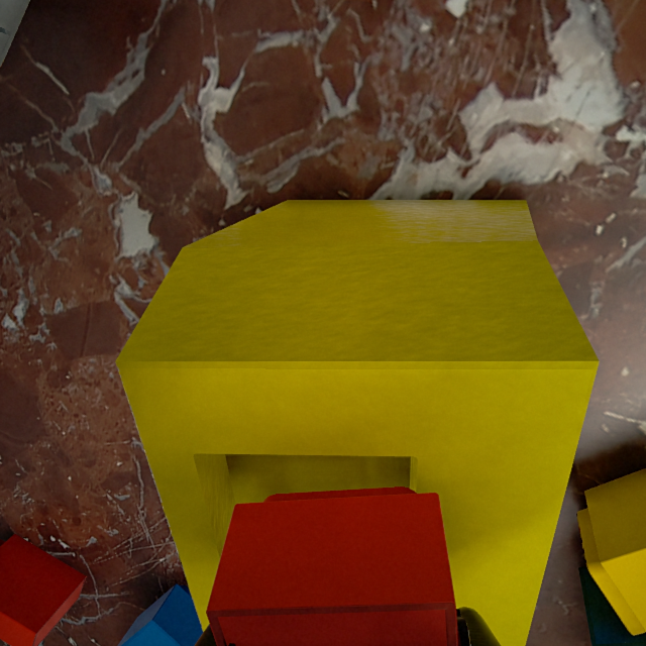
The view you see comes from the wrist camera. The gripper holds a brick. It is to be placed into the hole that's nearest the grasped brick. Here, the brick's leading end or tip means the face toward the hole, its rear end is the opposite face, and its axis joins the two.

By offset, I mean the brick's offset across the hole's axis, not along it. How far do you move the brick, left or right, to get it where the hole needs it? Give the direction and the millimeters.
7.3 mm left

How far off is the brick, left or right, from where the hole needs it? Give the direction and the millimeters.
7.3 mm right

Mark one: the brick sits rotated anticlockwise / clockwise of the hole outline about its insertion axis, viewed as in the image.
anticlockwise

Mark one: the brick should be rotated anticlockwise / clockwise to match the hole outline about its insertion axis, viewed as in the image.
clockwise

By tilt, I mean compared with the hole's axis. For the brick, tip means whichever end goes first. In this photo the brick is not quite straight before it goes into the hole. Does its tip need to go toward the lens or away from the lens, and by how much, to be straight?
Toward the lens, 7°

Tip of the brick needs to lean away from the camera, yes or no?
No

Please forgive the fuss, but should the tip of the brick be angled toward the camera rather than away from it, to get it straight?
Yes
